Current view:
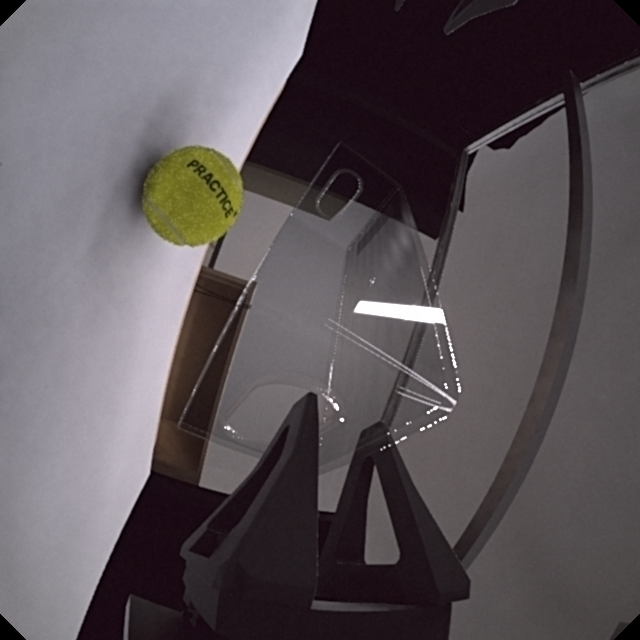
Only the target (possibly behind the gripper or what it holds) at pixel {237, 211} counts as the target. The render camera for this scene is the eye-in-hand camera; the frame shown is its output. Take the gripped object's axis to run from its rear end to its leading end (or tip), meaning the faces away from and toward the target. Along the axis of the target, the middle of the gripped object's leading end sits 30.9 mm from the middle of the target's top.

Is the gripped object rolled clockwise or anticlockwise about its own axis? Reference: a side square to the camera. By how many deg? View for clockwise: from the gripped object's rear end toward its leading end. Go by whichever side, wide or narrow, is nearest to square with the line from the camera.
28 degrees anticlockwise
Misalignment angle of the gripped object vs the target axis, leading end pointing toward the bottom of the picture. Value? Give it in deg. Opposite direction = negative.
-11
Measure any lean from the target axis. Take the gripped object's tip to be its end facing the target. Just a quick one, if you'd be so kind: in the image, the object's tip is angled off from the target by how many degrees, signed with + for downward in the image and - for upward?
-11°
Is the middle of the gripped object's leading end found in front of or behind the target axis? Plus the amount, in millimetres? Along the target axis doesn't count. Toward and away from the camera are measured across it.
Can't tell exactly from this view: somewhere between 4 mm in front and 14 mm behind. A closer look or another angle would help.
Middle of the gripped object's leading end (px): x=283, y=226
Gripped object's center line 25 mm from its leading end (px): x=315, y=246
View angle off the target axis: 81 degrees
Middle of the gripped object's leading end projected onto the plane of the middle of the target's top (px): x=238, y=211
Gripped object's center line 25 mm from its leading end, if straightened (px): x=319, y=240
